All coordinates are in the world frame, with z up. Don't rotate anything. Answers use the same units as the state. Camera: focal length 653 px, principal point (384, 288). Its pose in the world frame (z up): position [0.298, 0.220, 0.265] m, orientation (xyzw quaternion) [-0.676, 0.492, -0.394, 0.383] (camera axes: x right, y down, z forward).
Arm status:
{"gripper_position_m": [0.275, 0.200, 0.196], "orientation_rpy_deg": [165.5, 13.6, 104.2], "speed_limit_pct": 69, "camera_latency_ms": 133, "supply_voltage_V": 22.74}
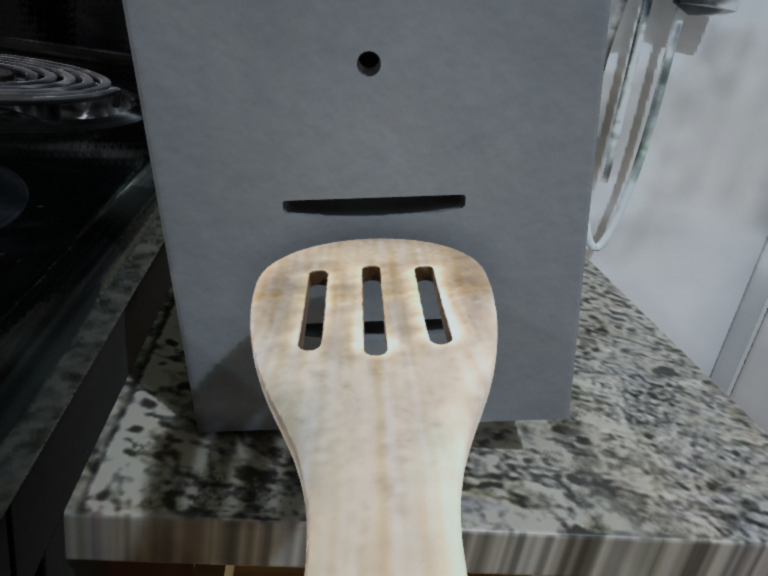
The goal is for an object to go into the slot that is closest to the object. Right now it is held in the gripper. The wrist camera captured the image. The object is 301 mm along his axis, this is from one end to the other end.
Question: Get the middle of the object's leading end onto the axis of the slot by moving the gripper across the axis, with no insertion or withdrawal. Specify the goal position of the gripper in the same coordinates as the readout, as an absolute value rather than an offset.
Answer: [0.275, 0.200, 0.203]
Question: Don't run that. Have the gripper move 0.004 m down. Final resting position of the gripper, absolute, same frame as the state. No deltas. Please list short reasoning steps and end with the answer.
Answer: Now at [0.275, 0.200, 0.196]
Move by [0.000, 0.000, -0.004]
x: 0.275 + 0.000 = 0.275
y: 0.200 + 0.000 = 0.200
z: 0.196 - 0.004 = 0.192
Final answer: [0.275, 0.200, 0.192]
